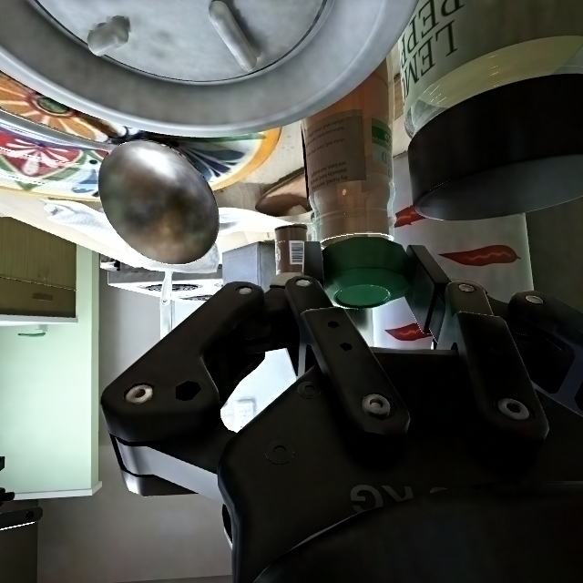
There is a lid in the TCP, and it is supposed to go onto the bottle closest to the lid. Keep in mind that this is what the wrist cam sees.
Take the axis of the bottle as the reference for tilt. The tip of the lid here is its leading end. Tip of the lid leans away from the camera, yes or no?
Yes
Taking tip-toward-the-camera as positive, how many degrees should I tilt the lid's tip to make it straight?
21 degrees
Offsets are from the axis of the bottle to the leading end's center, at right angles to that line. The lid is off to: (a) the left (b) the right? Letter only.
b
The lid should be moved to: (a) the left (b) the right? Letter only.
a
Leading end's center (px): (360, 262)
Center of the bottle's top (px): (354, 242)
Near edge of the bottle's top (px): (353, 233)
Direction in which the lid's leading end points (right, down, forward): [0.03, -0.90, 0.44]
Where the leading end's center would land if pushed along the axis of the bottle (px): (358, 242)
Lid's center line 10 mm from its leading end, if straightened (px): (361, 284)
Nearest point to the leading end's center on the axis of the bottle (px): (356, 262)
